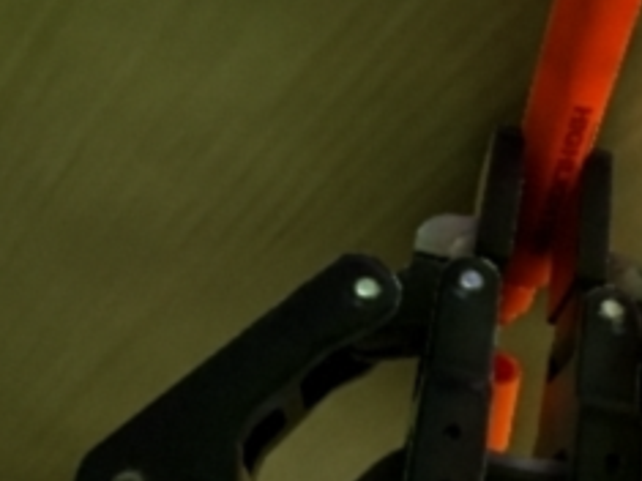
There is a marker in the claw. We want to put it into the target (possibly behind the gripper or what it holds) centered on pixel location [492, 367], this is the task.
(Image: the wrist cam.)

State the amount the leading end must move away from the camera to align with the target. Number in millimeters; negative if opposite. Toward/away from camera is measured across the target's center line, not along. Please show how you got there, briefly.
Leading end at (499, 328), target at (492, 367)
Gap along the axis ≈ 14.5 mm
Pushed straight in, it lands at (492, 370)
Its miss has a component of 3.3 px towards the camera
Scale that way ≈ 2.12 px/mm
Offset = 3.3 / 2.12 = 1.6 mm
Answer: 1.6
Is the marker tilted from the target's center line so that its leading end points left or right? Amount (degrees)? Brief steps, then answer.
Leading end at (499, 328)
50 mm back along its center line: (551, 153)
If it were straight, that would be at (526, 146)
The difference has a component of 25.4 px right
At about 4.38 px/mm, that's 25.4 / 4.38 = 5.8 mm
Its back end leans asin(5.8 / 50) = 7° that way, so its leading end points left
Answer: Left, 7 degrees
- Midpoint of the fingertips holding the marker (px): (545, 162)
